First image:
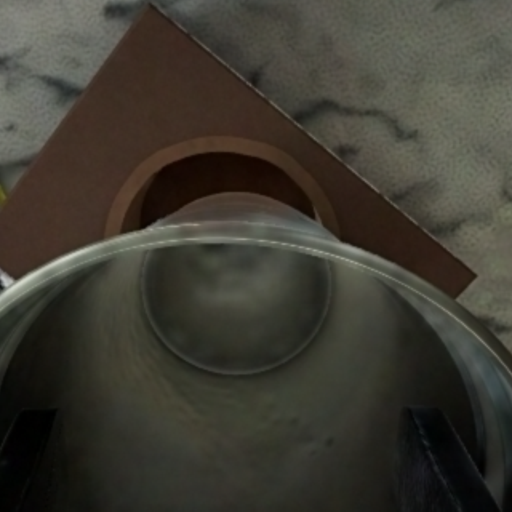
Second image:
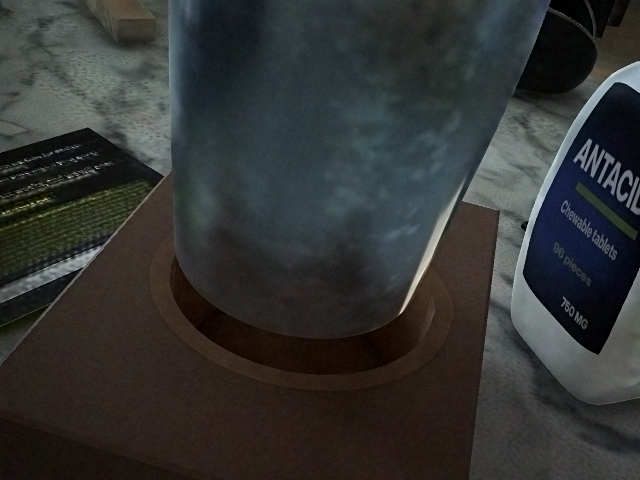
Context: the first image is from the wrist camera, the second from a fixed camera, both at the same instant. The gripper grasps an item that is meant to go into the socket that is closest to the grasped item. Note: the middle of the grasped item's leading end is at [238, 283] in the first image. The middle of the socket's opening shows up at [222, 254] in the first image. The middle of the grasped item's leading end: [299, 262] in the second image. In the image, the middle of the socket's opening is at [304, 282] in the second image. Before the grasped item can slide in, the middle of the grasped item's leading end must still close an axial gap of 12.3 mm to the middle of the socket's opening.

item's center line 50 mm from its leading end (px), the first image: [237, 344]
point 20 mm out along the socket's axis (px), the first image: [218, 271]
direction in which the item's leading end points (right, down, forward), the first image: [0.00, -0.22, 0.97]
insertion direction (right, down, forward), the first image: [0.03, -0.23, 0.97]
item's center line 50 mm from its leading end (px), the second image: [334, 89]
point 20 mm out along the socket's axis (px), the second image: [316, 222]
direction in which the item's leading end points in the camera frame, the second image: [-0.18, 0.81, 0.56]
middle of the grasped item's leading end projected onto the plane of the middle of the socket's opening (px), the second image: [292, 298]
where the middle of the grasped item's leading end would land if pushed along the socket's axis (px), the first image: [239, 272]

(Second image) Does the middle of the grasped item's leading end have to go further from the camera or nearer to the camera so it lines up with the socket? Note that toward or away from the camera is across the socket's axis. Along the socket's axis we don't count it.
further

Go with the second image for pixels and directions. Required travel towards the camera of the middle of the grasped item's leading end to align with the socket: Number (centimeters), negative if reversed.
-0.9

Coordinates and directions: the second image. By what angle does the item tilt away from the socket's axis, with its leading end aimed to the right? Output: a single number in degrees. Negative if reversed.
-1

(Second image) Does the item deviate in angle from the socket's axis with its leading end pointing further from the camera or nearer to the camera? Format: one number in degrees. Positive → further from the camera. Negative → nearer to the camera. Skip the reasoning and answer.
1

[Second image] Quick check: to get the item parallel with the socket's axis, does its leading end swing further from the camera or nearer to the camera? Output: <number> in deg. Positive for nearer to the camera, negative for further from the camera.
1
